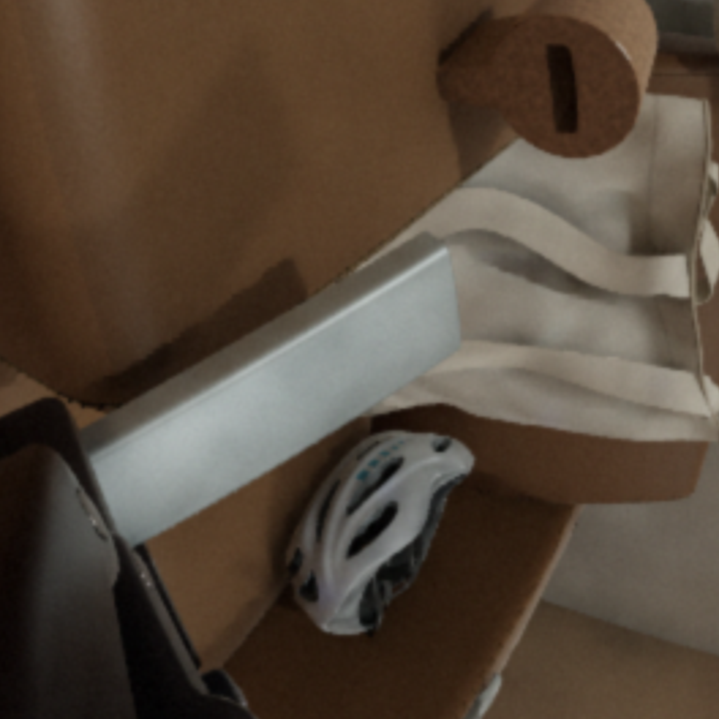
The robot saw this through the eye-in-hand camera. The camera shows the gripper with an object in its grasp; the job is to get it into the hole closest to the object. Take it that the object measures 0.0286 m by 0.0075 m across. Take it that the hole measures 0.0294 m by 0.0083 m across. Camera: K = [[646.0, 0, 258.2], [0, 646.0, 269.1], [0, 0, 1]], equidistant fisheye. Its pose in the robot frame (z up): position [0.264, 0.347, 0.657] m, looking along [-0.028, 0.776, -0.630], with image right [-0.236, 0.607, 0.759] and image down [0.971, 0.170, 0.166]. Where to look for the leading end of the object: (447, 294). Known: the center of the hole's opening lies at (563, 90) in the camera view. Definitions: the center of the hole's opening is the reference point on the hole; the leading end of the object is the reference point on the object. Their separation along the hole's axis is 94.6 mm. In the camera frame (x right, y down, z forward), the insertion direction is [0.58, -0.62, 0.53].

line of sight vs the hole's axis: 29°
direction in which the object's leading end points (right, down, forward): [0.86, -0.48, 0.18]

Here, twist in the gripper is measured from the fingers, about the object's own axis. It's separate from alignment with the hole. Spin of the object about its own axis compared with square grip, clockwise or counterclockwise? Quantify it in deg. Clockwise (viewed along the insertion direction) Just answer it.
clockwise, 6°

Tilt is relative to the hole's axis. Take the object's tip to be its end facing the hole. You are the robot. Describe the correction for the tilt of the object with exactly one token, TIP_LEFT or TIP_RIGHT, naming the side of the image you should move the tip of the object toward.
TIP_LEFT

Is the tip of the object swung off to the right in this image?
Yes.

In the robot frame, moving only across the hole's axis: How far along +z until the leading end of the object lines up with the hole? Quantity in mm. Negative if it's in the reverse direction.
-0.7

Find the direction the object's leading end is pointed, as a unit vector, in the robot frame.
[-0.68, 0.58, 0.46]

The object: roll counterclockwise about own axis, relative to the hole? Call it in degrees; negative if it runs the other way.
-4

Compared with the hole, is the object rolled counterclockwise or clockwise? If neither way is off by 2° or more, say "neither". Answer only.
clockwise

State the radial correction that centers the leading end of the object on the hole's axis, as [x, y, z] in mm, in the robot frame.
[0.0, 0.0, -0.7]
